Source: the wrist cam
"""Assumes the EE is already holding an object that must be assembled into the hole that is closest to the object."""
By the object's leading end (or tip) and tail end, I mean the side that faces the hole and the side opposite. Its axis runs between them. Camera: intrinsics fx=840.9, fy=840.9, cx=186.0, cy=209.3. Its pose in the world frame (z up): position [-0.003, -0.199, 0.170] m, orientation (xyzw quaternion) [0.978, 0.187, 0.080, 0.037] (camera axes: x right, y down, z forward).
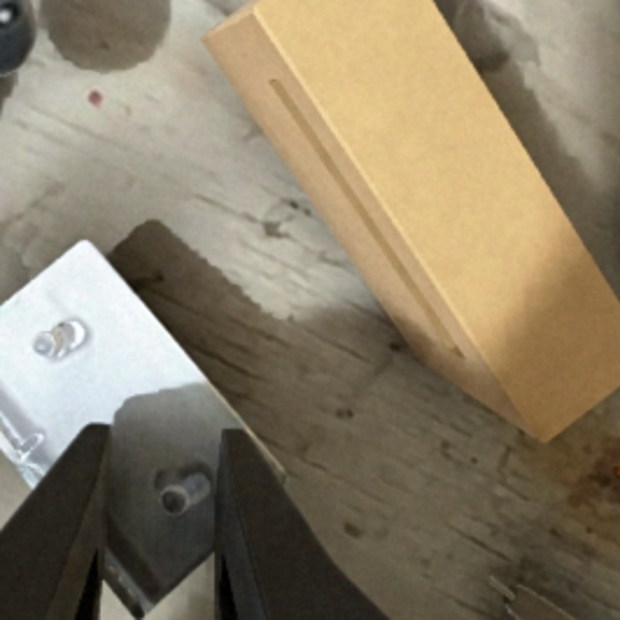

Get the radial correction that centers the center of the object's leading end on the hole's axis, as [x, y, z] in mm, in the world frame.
[-0.5, 0.3, 3.2]
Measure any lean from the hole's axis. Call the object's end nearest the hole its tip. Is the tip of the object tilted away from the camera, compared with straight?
Yes
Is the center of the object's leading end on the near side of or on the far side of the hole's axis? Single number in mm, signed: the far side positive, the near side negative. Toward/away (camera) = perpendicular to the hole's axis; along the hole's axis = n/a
3.2
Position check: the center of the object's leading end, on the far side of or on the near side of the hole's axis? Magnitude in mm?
Far side, 3.2 mm
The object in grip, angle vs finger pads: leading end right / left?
Right
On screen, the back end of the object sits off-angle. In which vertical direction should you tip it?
Up
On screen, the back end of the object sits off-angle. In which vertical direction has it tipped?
Down
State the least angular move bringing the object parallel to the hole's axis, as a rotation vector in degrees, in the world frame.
[6, -4, -2]
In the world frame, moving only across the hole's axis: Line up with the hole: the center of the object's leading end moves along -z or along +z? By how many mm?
+z, 3.2 mm
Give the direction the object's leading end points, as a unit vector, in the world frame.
[0.50, 0.86, -0.12]
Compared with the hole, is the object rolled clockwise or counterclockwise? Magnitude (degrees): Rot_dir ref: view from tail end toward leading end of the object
Counterclockwise, 19 degrees
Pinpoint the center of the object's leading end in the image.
(186, 355)
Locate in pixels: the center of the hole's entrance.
(369, 222)
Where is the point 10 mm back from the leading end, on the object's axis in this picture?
(131, 403)
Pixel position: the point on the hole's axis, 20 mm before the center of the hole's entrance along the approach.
(251, 310)
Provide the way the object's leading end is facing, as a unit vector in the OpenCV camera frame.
[0.76, -0.63, 0.17]
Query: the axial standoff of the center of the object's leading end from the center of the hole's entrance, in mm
30.7 mm
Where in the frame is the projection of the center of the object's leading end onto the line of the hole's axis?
(187, 357)
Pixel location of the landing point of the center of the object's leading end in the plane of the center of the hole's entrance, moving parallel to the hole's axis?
(363, 223)
